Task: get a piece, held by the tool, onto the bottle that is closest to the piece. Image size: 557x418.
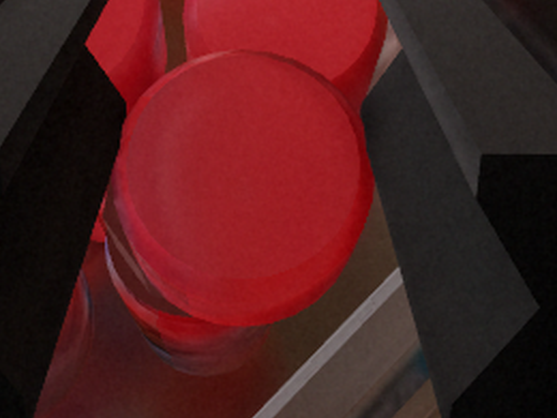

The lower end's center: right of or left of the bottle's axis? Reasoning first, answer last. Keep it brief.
Lower end at (242, 212), bottle at (189, 197)
Gap along the axis ≈ 8.6 mm
Pushed straight on, it lands at (241, 229)
Its miss has a component of 50.3 px right
Scale that way ≈ 7.49 px/mm
Offset = 50.3 / 7.49 = 6.7 mm
Answer: right
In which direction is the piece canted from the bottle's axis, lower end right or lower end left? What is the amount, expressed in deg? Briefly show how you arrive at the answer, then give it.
Lower end at (242, 212)
20 mm back along its center line: (242, 162)
If it were straight, that would be at (243, 163)
The difference has a component of 0.9 px left
At about 9.4 px/mm, that's 0.9 / 9.4 = 0.1 mm
Its upper end leans asin(0.1 / 20) = 0° that way
Answer: 0 degrees
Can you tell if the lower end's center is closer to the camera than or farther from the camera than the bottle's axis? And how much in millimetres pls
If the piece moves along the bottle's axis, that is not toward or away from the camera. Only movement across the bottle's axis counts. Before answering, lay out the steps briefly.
Lower end at (242, 212), bottle at (189, 197)
Gap along the axis ≈ 8.6 mm
Pushed straight on, it lands at (241, 229)
Its miss has a component of 35.9 px closer to the camera
Scale that way ≈ 7.25 px/mm
Offset = 35.9 / 7.25 = 5.0 mm
Answer: closer, 5.0 mm
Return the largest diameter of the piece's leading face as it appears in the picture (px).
231 px
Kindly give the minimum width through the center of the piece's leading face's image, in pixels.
222 px
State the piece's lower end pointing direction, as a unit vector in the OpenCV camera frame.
[0.02, 0.20, 0.98]
